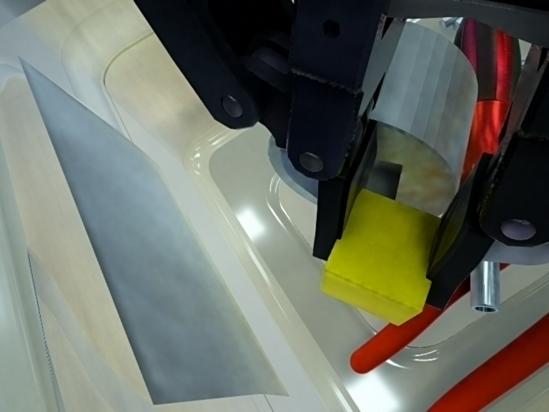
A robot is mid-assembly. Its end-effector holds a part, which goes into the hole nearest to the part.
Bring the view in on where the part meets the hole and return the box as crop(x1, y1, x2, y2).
crop(229, 60, 549, 380)
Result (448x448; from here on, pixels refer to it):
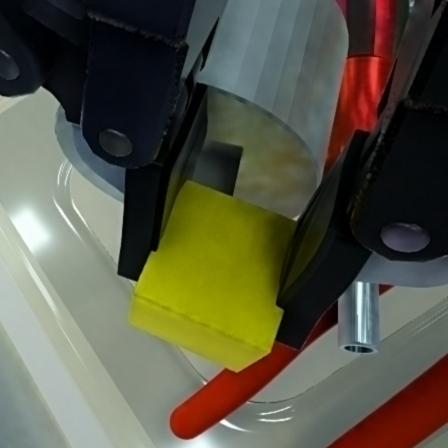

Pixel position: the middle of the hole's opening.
x=176, y=167

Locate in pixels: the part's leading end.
x=231, y=226

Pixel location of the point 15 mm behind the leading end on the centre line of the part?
x=207, y=289

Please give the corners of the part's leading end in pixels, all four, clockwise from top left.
x=183, y=176, x=312, y=226, x=273, y=268, x=169, y=226

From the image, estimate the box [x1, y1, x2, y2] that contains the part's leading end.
[169, 176, 312, 268]

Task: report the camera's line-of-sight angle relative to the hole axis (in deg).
60

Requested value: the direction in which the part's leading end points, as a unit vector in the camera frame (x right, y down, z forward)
[0.43, -0.83, 0.34]

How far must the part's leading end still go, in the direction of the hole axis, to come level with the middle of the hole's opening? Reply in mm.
10.5 mm

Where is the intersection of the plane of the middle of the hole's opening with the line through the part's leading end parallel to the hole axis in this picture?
x=243, y=183

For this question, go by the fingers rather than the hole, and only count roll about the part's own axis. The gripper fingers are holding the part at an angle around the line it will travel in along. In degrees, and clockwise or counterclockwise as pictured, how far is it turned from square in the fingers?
4 degrees, clockwise

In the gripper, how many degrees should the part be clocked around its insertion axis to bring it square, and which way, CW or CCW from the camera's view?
4° CCW

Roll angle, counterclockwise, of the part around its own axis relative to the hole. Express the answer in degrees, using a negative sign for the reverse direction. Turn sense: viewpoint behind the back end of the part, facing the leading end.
-7

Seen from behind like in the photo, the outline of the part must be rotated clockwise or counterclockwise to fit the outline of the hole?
counterclockwise

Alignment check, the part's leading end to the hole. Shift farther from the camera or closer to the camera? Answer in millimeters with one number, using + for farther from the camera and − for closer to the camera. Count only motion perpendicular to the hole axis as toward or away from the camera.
0.5

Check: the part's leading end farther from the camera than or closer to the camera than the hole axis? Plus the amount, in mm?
0.5 mm closer

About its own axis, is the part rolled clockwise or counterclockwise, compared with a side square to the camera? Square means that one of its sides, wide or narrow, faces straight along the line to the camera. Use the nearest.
clockwise

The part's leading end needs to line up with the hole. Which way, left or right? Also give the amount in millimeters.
14.6 mm left

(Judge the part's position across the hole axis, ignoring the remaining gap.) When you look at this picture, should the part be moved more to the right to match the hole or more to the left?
left

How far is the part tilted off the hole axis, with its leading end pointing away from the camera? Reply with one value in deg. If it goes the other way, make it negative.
-1

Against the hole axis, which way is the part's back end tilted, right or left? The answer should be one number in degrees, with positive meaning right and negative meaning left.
-5

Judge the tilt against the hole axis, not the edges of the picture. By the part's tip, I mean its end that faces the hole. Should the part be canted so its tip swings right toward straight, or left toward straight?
Left
